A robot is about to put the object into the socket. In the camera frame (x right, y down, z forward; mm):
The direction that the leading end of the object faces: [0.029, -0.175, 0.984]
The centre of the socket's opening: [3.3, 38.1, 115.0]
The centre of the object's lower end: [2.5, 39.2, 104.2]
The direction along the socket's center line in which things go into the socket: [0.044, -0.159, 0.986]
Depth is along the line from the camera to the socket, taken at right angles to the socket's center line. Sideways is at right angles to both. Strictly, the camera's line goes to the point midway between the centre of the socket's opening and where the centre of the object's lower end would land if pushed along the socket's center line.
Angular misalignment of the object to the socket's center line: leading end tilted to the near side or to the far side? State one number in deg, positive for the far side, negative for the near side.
-1
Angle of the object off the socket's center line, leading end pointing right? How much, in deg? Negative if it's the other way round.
-1
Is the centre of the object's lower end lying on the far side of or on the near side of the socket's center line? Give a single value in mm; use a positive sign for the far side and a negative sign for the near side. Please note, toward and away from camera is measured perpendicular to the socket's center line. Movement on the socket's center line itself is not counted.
-0.6
